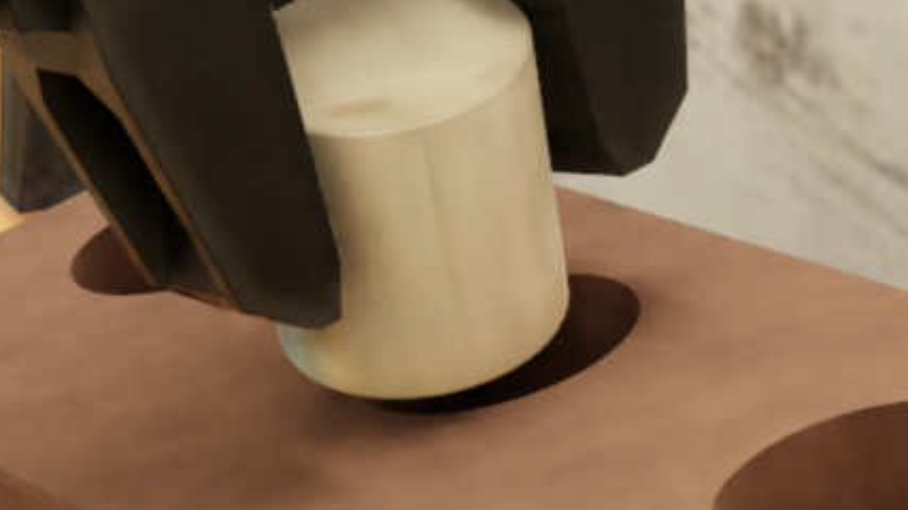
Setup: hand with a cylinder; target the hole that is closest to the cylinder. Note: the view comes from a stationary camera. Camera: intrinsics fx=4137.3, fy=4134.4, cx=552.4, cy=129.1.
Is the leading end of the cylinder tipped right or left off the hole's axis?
left

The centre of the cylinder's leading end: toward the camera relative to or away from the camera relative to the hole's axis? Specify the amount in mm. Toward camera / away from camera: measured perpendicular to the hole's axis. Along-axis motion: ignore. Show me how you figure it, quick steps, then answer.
Leading end at (424, 315), hole at (495, 342)
Gap along the axis ≈ 5.9 mm
Pushed straight in, it lands at (440, 368)
Its miss has a component of 9.3 px toward the camera
Scale that way ≈ 4.01 px/mm
Offset = 9.3 / 4.01 = 2.3 mm
Answer: 2.3 mm toward

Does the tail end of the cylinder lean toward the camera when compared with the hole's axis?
yes
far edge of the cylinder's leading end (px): (405, 237)
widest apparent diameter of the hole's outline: 299 px
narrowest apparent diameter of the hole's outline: 117 px
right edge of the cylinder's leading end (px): (567, 285)
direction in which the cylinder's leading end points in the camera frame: [0.12, 0.84, 0.53]
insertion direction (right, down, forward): [0.26, 0.90, 0.35]
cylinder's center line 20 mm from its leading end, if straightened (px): (367, 129)
